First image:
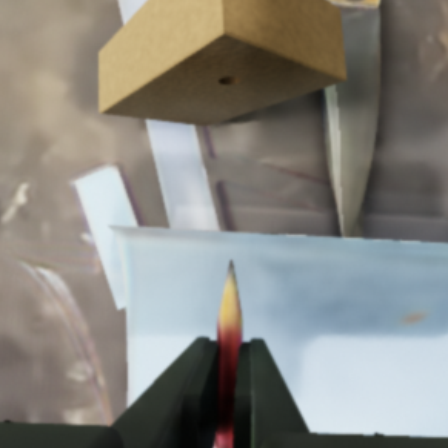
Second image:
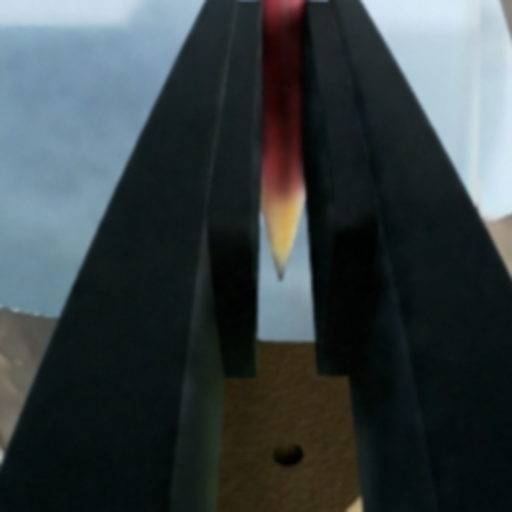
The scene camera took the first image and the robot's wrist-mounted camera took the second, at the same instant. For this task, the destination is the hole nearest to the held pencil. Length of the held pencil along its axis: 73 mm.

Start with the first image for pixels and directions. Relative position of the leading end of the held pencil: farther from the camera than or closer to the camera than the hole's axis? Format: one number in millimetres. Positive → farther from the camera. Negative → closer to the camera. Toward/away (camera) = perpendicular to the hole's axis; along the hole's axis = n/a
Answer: -2
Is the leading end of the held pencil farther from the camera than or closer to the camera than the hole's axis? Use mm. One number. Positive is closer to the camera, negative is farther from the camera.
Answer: 2
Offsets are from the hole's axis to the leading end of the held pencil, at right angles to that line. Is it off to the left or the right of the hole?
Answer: left
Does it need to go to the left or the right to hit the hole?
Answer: right
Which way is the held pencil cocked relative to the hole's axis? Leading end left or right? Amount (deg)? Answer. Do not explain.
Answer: Right, 5°
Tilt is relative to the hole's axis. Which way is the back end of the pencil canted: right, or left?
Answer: It's canted left.
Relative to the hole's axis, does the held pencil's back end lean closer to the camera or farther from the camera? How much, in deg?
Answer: Farther, 1°
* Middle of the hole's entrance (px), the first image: [229, 81]
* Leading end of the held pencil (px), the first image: [231, 259]
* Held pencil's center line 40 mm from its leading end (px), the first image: [227, 407]
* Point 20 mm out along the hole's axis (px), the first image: [232, 144]
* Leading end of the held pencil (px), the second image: [280, 280]
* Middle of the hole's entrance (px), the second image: [288, 454]
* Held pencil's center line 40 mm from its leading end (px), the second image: [283, 38]
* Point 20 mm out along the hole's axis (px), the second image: [281, 402]
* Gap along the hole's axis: 54 mm
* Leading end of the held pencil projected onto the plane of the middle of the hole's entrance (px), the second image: [298, 460]
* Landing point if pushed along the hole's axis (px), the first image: [221, 79]
